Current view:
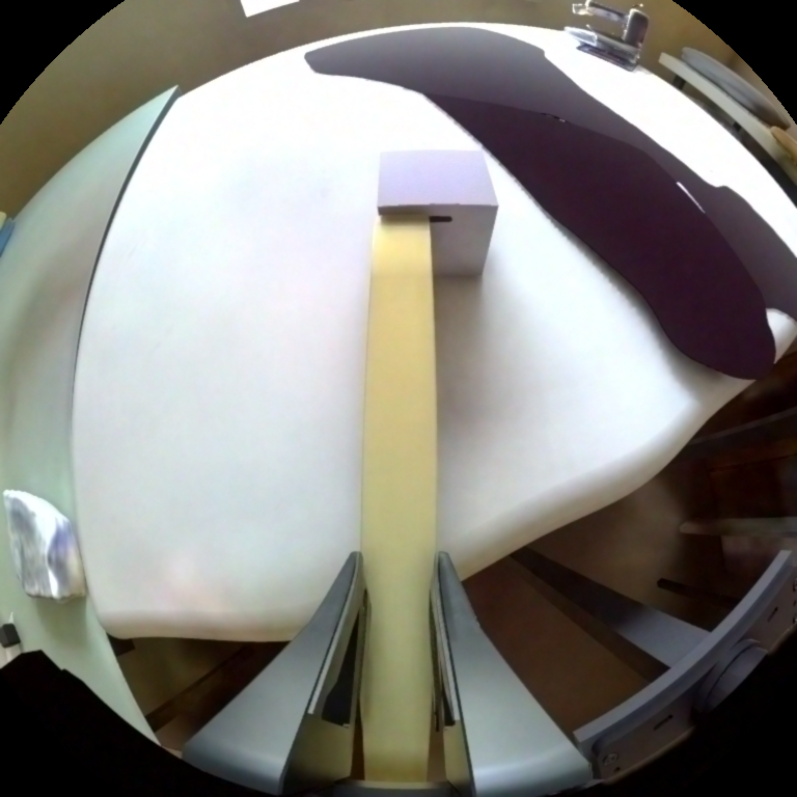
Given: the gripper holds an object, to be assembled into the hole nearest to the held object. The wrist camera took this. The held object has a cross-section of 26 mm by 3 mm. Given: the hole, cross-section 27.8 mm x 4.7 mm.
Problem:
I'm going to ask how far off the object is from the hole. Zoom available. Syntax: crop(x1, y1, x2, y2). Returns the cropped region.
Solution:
crop(300, 160, 510, 370)
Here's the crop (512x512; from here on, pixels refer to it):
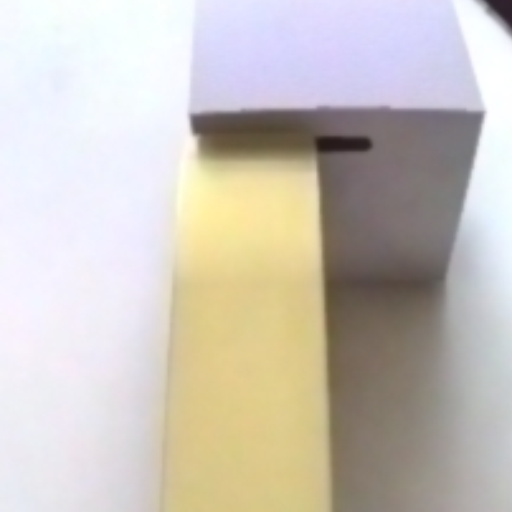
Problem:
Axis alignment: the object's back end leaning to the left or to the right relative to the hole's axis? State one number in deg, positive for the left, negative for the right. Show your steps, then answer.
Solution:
Leading end at [248, 138]
50 mm back along its center line: [247, 342]
If it were straight, that would be at [251, 343]
The difference has a component of 4.0 px to the left
At about 6.03 px/mm, that's 4.0 / 6.03 = 0.7 mm
Its back end leans asin(0.7 / 50) = 1° that way, so its leading end points to the right
Answer: 1
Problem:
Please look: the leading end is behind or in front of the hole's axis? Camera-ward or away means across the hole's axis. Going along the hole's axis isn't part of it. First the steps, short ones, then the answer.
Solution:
Leading end at [248, 138], hole at [303, 145]
Gap along the axis ≈ 0.6 mm
Pushed straight in, it lands at [248, 136]
Its miss has a component of 10.3 px toward the viewer
Scale that way ≈ 3.46 px/mm
Offset = 10.3 / 3.46 = 3.0 mm
Answer: In front
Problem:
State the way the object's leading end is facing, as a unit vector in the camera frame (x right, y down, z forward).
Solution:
[0.01, -0.96, 0.27]
